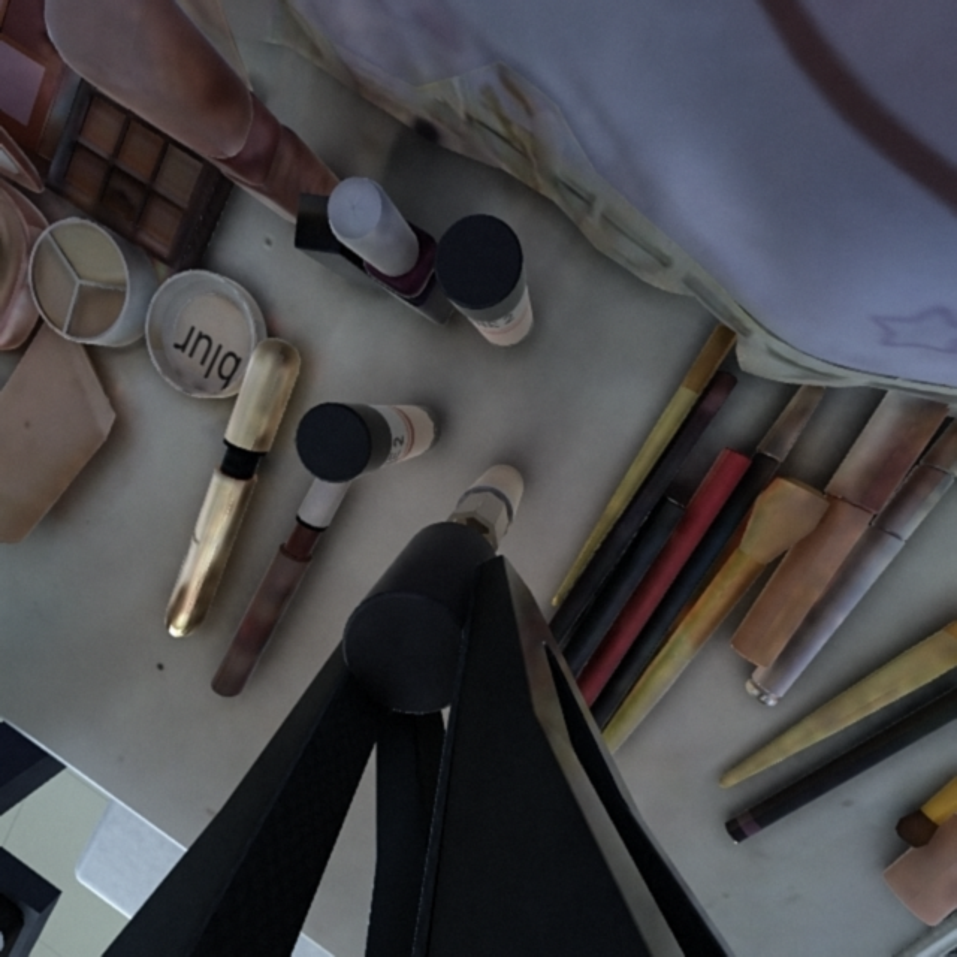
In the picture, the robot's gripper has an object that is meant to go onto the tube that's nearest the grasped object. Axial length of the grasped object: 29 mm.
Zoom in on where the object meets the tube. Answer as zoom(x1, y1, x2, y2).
zoom(320, 470, 520, 670)
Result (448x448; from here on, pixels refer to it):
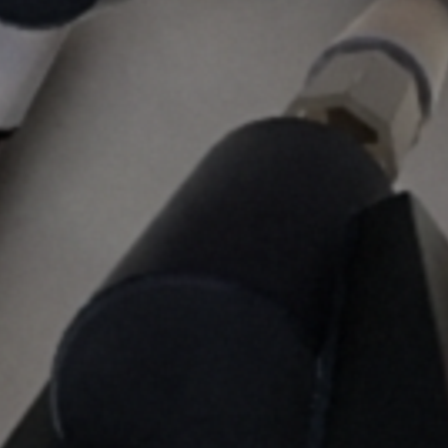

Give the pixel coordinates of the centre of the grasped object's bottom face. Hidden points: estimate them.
(294, 216)

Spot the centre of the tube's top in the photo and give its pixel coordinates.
(329, 159)

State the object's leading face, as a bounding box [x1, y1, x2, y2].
[190, 114, 400, 313]

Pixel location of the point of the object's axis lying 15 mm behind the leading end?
(252, 301)

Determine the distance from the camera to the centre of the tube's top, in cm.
10.6 cm

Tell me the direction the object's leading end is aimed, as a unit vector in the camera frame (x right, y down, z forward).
[0.15, -0.23, 0.96]

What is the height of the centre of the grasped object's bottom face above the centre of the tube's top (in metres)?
0.0171

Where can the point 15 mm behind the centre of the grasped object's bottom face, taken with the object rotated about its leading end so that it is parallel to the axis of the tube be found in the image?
(249, 286)

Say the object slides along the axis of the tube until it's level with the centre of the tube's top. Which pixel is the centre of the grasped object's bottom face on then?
(329, 160)

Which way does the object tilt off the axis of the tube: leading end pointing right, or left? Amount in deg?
0 degrees

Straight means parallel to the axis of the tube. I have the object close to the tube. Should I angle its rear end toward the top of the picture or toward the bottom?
Top
